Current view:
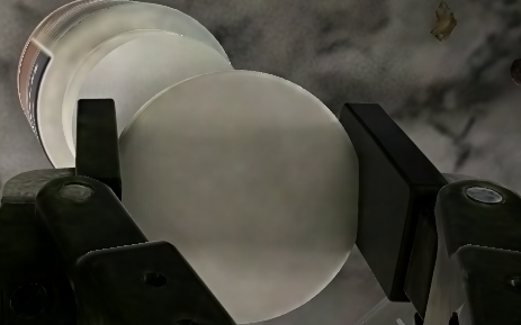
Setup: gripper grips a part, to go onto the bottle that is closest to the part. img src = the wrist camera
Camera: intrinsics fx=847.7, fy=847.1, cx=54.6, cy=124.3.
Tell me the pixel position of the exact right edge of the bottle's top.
[251, 123]
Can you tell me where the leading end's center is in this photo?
[225, 192]
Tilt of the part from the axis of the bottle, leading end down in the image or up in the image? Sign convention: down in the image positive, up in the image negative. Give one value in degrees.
8
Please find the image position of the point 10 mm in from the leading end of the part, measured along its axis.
[236, 198]
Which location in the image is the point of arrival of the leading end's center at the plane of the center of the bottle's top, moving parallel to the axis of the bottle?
[188, 161]
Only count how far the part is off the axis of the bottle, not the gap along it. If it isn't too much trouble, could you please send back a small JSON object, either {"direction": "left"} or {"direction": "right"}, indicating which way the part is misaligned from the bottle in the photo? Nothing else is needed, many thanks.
{"direction": "right"}
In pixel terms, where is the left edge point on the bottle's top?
[70, 126]
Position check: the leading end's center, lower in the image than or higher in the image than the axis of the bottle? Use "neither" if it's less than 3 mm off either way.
Lower
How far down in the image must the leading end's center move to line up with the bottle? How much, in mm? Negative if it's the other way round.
-8.5
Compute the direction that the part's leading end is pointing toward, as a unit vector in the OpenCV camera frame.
[0.01, -0.03, 1.00]
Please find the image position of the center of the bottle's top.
[162, 125]
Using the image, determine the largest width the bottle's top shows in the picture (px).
183
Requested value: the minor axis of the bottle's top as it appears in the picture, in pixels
172
